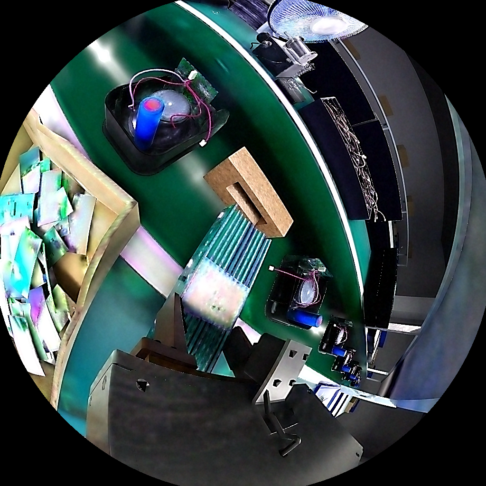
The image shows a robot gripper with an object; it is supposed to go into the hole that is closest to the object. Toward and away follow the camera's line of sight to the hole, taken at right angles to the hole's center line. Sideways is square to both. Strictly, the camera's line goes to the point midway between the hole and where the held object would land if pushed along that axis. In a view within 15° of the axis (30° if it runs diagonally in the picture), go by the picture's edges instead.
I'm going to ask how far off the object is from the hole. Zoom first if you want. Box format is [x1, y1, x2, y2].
[160, 140, 410, 390]
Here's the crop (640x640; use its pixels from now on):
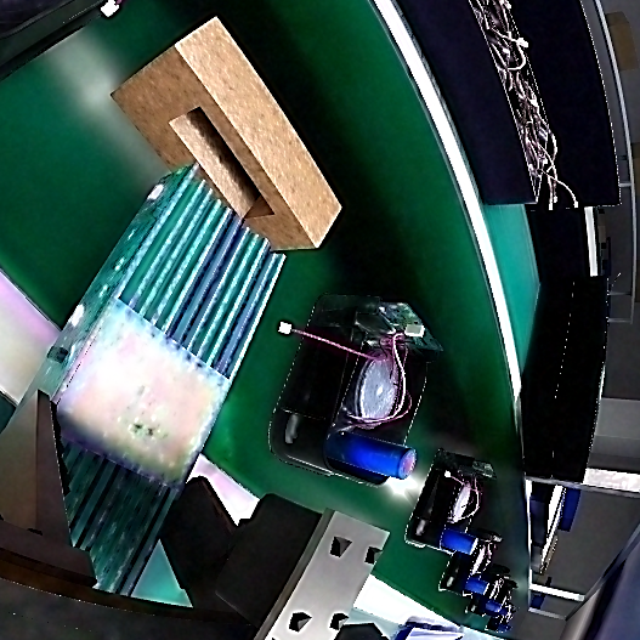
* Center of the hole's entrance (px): [222, 167]
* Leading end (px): [226, 216]
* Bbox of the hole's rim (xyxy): [168, 106, 277, 219]
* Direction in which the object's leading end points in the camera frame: [0.41, -0.79, 0.45]
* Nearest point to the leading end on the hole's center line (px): [196, 197]
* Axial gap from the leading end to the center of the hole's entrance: 21.7 mm

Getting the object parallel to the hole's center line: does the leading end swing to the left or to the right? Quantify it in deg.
Right, 9 degrees

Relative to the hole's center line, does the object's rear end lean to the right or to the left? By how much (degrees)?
Right, 9 degrees
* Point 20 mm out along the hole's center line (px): [198, 194]
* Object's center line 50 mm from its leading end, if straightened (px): [156, 303]

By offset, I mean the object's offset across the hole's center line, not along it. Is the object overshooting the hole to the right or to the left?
right

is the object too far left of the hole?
no
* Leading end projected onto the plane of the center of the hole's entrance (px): [251, 185]

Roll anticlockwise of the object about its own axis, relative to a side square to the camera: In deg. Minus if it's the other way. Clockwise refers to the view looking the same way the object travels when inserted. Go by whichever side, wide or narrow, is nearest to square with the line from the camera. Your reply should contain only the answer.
-31
